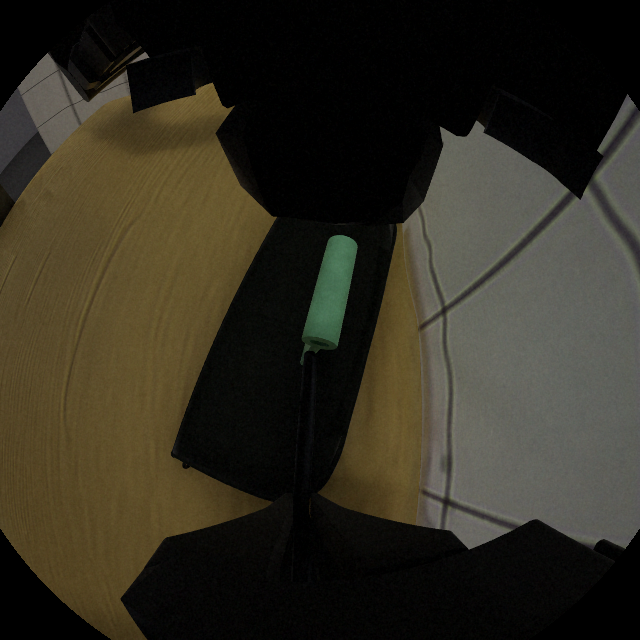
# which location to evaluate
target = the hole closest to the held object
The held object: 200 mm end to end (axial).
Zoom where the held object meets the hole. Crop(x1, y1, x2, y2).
crop(250, 330, 360, 440)
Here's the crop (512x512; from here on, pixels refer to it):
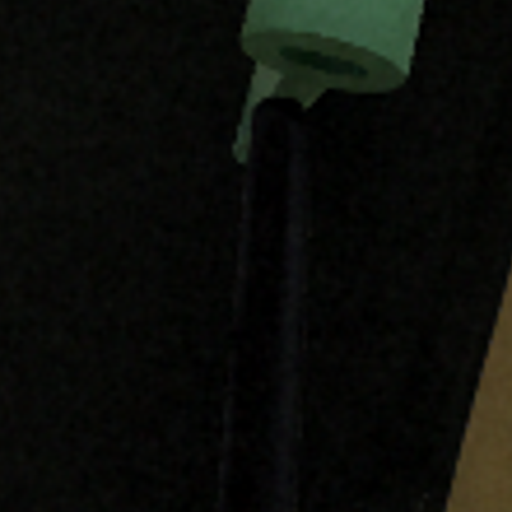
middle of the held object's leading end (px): (281, 96)
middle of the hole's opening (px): (322, 62)
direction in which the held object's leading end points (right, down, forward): [0.07, -0.99, 0.10]
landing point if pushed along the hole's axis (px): (289, 63)
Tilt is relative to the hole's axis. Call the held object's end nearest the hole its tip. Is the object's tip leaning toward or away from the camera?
It's leaning toward the camera.
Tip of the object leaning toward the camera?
Yes
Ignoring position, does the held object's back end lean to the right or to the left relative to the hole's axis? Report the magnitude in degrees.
right, 9°
